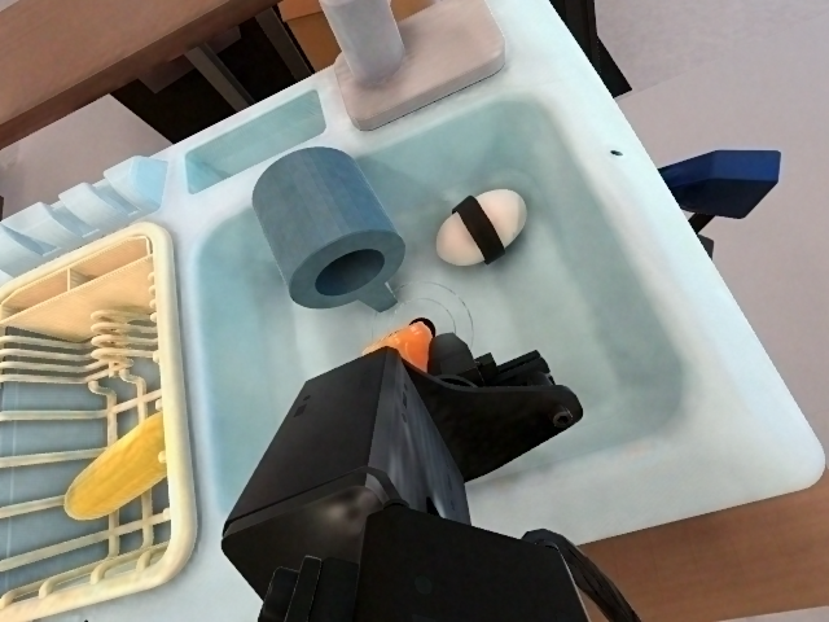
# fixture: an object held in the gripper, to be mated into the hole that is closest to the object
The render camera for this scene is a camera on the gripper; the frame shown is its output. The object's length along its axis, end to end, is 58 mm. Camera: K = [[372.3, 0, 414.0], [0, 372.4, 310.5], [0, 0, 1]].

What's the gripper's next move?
Swing the object's rear end 16.1° nearer to the camera, pivoting on its leading end. Shift the object 3.4 mm to the left and 2.2 mm nearer to the camera. Then guide it straight in.
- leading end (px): (391, 335)
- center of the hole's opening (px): (351, 273)
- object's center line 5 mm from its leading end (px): (396, 345)
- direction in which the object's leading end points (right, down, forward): [-0.47, -0.88, 0.07]
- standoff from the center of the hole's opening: 35.4 mm
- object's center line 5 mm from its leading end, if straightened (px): (396, 344)
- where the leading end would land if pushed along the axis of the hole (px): (358, 272)
